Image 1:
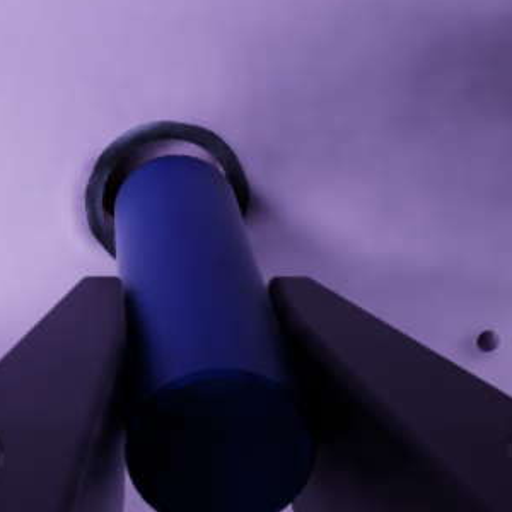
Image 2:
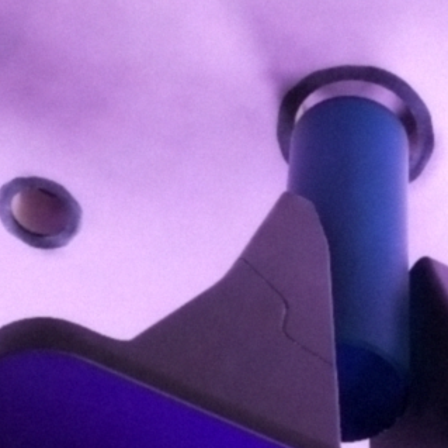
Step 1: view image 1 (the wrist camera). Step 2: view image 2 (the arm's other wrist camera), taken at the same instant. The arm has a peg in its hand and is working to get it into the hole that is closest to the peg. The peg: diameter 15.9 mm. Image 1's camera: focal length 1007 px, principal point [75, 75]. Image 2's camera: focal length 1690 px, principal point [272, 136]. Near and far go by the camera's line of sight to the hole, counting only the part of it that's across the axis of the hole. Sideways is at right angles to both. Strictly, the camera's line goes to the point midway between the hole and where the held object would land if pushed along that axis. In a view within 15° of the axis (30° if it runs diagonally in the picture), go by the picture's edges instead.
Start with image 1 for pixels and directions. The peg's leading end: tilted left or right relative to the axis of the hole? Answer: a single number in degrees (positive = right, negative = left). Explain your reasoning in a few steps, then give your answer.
Leading end at [175, 210]
30 mm back along its center line: [197, 331]
If it were straight, that would be at [220, 325]
The difference has a component of 23.6 px left
At about 9.87 px/mm, that's 23.6 / 9.87 = 2.4 mm
Its rear end leans asin(2.4 / 30) = 5° that way, so its leading end points right
Answer: 5
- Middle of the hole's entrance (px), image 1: [166, 200]
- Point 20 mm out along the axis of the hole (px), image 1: [191, 267]
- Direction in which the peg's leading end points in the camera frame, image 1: [0.02, -0.28, 0.96]
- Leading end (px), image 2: [349, 142]
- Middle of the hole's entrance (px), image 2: [355, 133]
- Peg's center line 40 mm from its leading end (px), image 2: [340, 337]
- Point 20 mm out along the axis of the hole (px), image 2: [340, 219]
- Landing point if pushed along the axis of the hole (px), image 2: [351, 130]
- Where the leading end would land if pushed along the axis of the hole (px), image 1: [171, 201]
